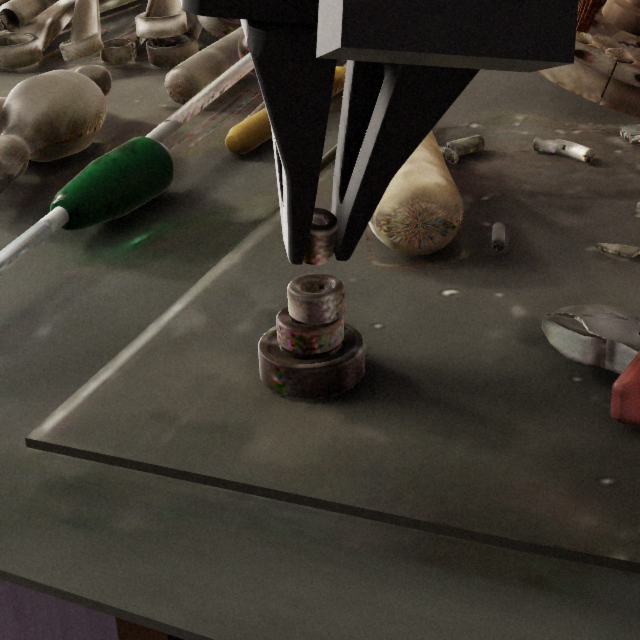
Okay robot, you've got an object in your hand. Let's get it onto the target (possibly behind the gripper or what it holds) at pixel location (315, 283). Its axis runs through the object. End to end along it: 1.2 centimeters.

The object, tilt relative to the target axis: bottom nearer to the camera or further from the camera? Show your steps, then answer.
If it were straight, the object would be seen about 66° from end-on
It's seen about 52° from end-on
Its back end leans 66 - 52 = 14° nearer to the camera, so its bottom points further from the camera
Answer: Further

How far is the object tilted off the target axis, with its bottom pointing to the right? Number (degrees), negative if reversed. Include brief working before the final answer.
Bottom at (312, 254)
10 mm back along its center line: (317, 225)
If it were straight, that would be at (311, 220)
The difference has a component of 6.4 px to the right
At about 3.66 px/mm, that's 6.4 / 3.66 = 1.7 mm
Its back end leans asin(1.7 / 10) = 10° that way, so its bottom points to the left
Answer: -10

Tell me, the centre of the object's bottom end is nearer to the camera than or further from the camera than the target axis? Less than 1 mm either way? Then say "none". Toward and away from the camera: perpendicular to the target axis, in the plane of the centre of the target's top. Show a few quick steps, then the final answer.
Bottom at (312, 254), target at (315, 283)
Gap along the axis ≈ 7.9 mm
Pushed straight on, it lands at (314, 279)
Its miss has a component of 4.2 px further from the camera
Scale that way ≈ 1.55 px/mm
Offset = 4.2 / 1.55 = 2.7 mm
Answer: Further
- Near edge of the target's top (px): (316, 296)
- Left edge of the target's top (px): (286, 285)
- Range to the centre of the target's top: 37.4 cm
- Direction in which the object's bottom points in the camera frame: [-0.14, 0.75, 0.65]
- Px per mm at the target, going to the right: 3.6
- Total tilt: 17°
